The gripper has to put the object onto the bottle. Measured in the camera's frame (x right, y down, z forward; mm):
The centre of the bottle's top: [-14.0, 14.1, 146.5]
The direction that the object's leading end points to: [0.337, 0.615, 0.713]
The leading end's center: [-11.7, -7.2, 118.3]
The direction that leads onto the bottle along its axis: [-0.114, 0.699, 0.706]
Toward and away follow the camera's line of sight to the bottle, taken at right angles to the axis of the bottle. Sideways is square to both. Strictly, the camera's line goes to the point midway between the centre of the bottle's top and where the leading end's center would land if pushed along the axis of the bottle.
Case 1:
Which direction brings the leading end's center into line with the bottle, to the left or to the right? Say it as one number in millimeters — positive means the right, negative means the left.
2
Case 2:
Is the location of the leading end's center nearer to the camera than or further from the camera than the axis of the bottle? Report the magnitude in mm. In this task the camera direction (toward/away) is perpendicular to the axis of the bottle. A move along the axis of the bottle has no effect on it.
5 mm nearer
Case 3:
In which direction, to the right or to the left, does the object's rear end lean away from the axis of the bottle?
Left
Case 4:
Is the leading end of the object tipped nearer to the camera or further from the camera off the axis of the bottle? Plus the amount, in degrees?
4 deg further
